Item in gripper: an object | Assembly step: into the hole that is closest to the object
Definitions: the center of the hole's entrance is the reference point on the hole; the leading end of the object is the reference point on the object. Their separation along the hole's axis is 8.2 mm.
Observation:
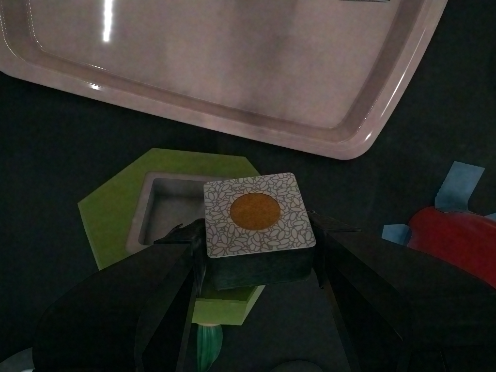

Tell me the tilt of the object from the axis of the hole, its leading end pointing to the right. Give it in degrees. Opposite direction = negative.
10

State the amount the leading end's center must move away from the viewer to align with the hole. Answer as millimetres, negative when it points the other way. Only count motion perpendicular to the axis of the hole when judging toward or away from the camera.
20.7

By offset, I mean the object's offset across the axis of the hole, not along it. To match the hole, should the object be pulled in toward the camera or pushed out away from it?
Pushed out

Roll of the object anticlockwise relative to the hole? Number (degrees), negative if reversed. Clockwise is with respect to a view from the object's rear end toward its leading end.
7

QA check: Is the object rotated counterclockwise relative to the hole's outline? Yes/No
Yes

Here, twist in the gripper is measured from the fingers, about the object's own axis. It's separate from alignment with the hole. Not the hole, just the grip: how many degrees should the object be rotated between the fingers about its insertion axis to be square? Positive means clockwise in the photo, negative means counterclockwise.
5°

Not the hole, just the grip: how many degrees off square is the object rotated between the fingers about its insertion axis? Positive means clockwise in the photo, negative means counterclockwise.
-5°

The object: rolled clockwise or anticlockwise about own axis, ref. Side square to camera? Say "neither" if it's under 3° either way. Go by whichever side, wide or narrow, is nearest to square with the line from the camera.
Anticlockwise
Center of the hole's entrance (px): (191, 211)
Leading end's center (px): (255, 245)
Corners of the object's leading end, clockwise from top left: (208, 216), (290, 206), (311, 279), (213, 292)
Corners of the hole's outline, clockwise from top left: (154, 176), (236, 184), (235, 252), (136, 245)
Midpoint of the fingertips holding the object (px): (255, 220)
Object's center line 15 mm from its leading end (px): (255, 221)
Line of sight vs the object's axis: 37°
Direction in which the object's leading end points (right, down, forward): [0.03, 0.72, 0.70]
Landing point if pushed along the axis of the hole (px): (252, 256)
